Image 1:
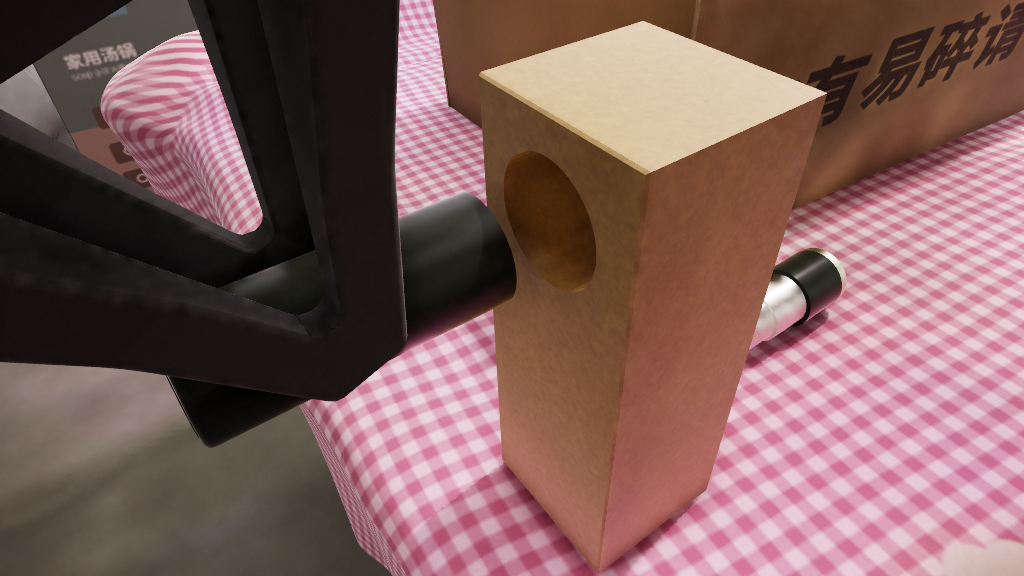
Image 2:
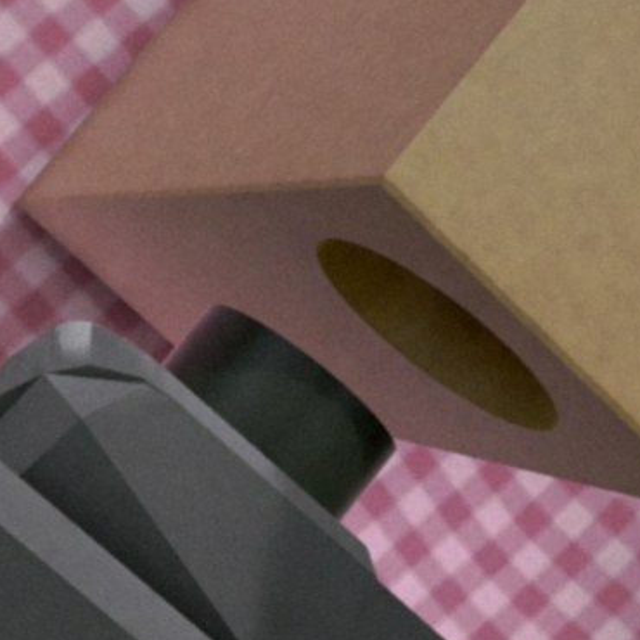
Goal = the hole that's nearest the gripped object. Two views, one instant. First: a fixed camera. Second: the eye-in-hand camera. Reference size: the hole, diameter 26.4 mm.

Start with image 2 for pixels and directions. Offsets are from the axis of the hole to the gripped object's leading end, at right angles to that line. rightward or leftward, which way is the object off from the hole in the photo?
leftward

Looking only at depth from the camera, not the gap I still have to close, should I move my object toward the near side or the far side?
Toward the near side.
